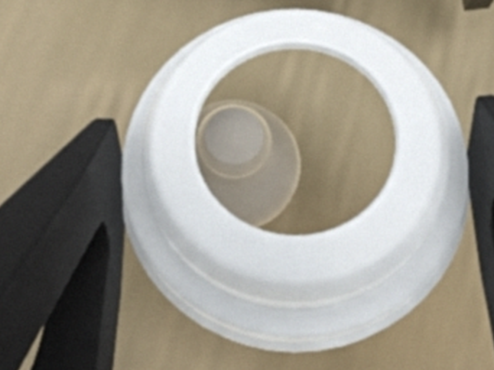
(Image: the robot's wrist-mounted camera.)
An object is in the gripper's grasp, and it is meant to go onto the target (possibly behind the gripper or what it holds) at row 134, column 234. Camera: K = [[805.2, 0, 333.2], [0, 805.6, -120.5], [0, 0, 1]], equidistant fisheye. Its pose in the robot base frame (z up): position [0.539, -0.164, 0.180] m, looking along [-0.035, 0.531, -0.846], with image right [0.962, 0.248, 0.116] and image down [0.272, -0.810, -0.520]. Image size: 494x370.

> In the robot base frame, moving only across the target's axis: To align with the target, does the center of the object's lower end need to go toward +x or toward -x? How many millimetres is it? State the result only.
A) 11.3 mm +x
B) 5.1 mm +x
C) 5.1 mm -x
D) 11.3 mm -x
D
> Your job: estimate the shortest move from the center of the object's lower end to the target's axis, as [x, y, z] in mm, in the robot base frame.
[-11.3, 6.1, 0.0]
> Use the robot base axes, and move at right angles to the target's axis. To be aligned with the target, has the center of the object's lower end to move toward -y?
no
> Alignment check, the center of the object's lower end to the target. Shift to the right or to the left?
left
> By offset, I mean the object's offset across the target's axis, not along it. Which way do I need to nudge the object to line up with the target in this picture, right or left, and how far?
Left, 9.4 mm
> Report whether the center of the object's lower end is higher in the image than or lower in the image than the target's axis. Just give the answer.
lower
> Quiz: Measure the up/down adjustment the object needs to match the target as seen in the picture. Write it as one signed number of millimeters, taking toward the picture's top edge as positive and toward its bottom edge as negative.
+8.7 mm
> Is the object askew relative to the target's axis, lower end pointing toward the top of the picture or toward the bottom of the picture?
down
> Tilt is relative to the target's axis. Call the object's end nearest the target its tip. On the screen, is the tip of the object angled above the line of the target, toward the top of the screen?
No
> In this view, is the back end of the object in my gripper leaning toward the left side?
Yes
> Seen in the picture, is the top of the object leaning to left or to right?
left
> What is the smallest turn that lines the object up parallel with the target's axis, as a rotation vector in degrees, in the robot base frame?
[3, 5, 0]
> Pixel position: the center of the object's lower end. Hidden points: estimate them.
(294, 181)
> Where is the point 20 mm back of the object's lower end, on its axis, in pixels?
(295, 144)
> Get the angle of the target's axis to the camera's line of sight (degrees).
13°
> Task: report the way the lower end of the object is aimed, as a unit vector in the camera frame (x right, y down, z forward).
[-0.05, 0.58, 0.81]
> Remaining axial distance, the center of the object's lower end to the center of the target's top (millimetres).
Unclear when looking along the axis: roughly 5 to 19 mm. A look from the side would help.
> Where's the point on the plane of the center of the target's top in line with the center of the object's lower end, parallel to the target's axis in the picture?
(291, 189)
